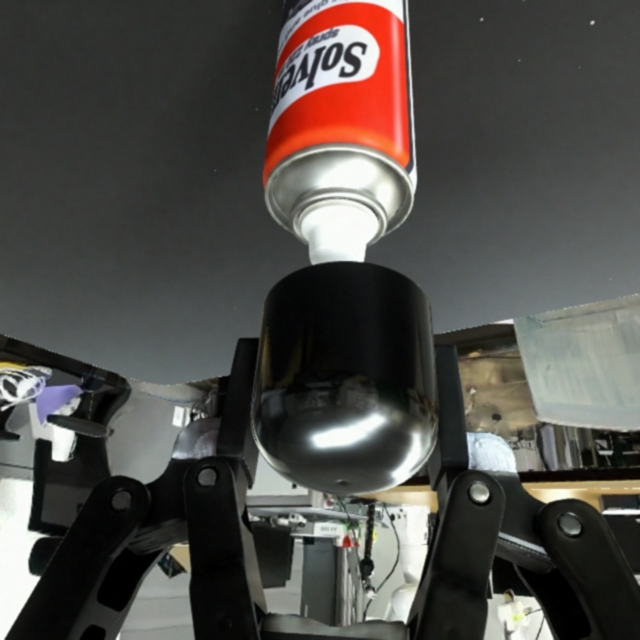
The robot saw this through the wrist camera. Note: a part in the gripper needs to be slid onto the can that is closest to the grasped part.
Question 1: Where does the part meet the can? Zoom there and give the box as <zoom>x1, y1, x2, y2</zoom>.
<zoom>170, 180, 510, 520</zoom>
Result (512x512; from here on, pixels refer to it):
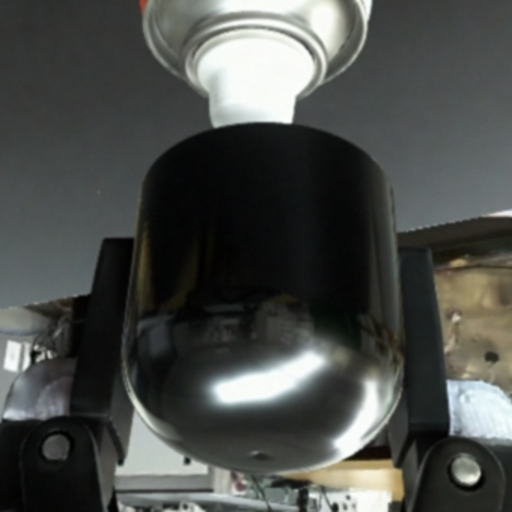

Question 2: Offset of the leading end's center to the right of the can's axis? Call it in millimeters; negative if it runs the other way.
3.6

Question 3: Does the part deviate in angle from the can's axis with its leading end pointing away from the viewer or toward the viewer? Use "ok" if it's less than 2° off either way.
Away

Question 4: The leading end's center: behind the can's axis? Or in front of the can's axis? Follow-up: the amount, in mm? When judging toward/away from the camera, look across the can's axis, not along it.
7.4 mm behind

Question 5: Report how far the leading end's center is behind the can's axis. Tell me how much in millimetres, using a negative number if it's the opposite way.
7.4
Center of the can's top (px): [250, 122]
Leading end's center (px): [265, 208]
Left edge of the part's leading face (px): [140, 204]
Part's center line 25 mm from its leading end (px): [263, 312]
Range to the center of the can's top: 15.7 cm
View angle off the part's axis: 53°
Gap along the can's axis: 16.5 mm
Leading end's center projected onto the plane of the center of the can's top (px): [266, 140]
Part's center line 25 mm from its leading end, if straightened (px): [262, 322]
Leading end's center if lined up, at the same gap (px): [248, 192]
